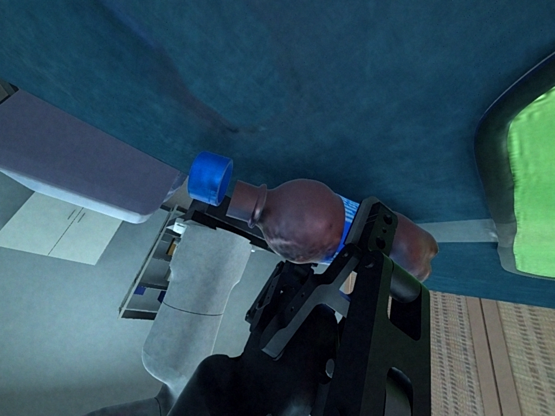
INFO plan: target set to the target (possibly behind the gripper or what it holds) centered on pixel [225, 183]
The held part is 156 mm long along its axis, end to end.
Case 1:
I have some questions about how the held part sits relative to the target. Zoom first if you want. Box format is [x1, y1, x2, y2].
[200, 100, 380, 280]
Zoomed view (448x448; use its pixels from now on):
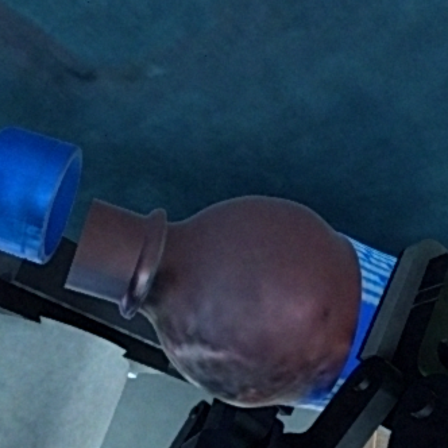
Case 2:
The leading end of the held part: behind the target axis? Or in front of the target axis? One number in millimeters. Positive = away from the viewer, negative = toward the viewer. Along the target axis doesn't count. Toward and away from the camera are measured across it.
10
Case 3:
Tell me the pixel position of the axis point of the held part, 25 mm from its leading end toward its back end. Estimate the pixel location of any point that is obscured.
(164, 270)
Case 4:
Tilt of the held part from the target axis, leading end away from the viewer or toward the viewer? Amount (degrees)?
toward, 5°
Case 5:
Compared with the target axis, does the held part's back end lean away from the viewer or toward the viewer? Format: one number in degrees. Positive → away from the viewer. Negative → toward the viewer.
5
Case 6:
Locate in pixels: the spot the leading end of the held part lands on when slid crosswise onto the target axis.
(81, 212)
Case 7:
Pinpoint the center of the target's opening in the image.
(62, 206)
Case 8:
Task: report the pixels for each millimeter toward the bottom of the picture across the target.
4.1
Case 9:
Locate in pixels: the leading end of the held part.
(77, 241)
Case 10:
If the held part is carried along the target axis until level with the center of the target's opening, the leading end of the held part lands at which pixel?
(60, 236)
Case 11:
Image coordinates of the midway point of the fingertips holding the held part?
(358, 299)
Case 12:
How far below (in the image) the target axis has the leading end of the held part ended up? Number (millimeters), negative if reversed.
8
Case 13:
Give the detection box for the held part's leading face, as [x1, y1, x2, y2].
[62, 197, 92, 286]
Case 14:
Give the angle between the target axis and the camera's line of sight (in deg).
80°
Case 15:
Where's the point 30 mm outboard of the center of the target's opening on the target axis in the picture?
(178, 245)
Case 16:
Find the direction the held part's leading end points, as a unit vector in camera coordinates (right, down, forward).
[-0.92, -0.31, -0.23]
